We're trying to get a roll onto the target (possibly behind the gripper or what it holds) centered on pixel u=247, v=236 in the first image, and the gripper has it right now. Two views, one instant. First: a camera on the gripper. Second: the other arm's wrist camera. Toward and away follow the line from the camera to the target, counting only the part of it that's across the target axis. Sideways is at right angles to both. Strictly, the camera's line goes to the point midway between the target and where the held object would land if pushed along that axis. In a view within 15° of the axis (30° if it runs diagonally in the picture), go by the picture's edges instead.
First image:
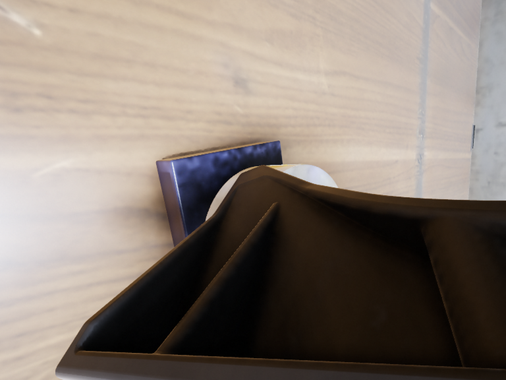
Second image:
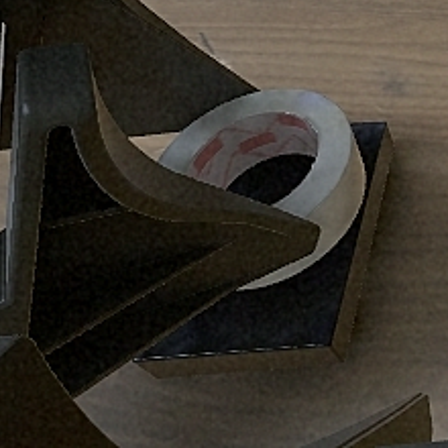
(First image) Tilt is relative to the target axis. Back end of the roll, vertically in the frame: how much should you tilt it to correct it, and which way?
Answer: 3°, down

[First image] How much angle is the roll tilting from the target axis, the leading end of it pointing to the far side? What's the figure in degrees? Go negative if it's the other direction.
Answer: -2
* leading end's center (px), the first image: (260, 233)
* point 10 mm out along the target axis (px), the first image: (259, 240)
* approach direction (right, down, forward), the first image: [-0.63, -0.07, 0.77]
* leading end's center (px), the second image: (275, 200)
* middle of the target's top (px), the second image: (278, 222)
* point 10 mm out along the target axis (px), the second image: (269, 210)
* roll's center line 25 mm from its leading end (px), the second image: (256, 164)
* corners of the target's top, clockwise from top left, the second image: (238, 127), (387, 119), (330, 347), (128, 363)
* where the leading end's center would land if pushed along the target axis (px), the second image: (283, 213)
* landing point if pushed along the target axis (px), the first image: (248, 229)

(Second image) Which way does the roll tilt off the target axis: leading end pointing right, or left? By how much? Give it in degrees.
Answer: left, 3°

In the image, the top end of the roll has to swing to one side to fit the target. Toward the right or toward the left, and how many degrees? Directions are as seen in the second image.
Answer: Toward the left, 3°
